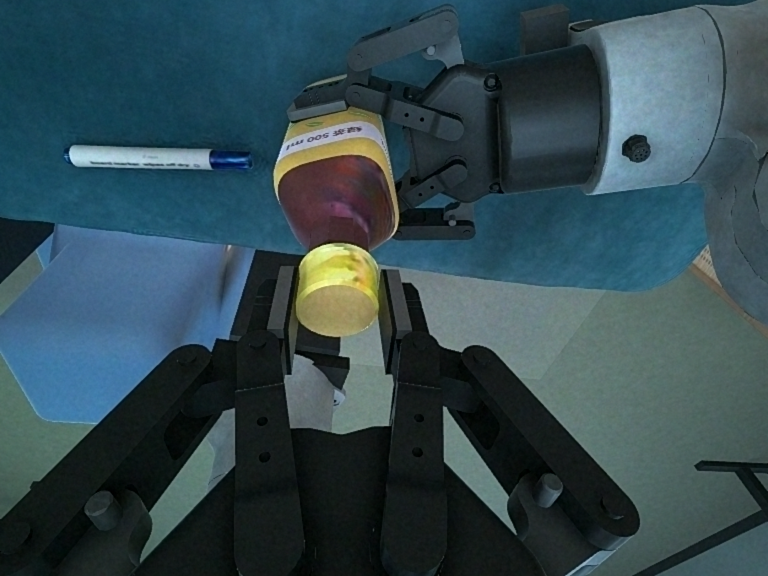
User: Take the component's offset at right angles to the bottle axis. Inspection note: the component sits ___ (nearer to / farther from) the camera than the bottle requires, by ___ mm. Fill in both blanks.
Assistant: Nearer to, 1.6 mm
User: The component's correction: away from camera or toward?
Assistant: Away from the camera.
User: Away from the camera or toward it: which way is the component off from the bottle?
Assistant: toward
